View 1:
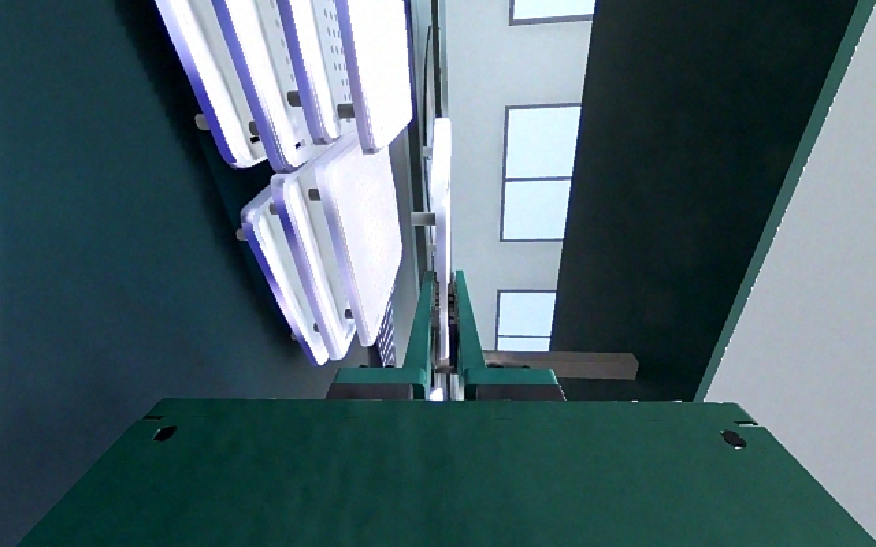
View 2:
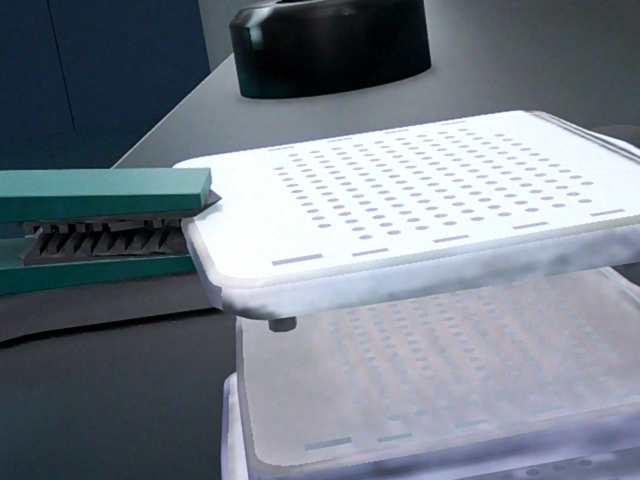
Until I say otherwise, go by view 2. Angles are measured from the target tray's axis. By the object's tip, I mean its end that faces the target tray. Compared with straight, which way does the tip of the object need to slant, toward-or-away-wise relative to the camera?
Toward the camera
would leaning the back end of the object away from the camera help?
yes
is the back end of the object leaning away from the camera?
no
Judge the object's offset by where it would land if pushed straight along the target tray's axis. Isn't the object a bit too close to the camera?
Yes
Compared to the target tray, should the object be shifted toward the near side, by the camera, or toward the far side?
Toward the far side, 5 mm.
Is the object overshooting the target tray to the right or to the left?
left
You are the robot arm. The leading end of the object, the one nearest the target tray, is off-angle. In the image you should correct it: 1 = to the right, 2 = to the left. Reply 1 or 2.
1
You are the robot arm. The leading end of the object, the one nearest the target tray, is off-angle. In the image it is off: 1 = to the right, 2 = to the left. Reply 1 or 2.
2
